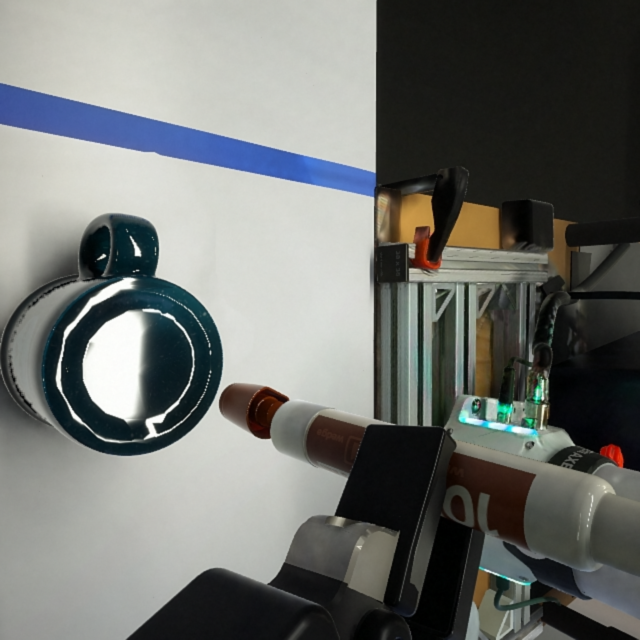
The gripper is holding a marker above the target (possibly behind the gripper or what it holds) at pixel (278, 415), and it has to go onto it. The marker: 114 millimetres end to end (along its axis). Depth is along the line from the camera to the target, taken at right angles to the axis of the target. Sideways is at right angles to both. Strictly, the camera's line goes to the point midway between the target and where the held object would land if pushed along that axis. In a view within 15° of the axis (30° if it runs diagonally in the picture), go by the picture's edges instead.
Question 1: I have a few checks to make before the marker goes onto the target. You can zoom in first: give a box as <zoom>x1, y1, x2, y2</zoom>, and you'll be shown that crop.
<zoom>210, 360, 370, 520</zoom>
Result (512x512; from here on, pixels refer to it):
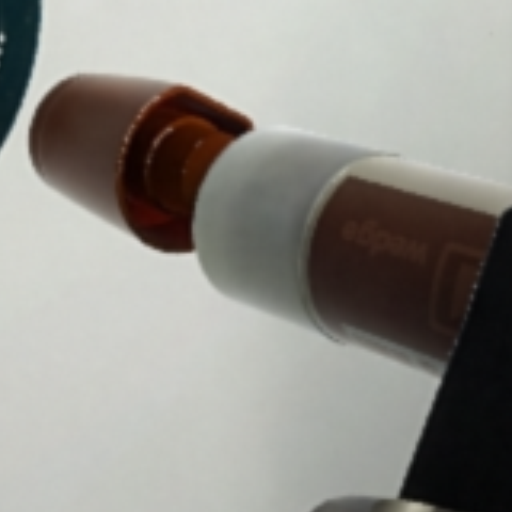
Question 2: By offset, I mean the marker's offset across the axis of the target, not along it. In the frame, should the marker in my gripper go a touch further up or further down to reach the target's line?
up
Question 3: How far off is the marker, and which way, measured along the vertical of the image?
2 mm toward the bottom
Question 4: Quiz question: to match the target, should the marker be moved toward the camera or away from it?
Away from it
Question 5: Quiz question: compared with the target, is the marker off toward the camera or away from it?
Toward it
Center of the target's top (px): [217, 177]
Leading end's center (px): [264, 214]
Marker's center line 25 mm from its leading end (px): [438, 270]
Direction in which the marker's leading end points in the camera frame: [-0.65, -0.04, 0.76]
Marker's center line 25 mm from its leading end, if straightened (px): [435, 271]
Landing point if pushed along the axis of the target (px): [199, 192]
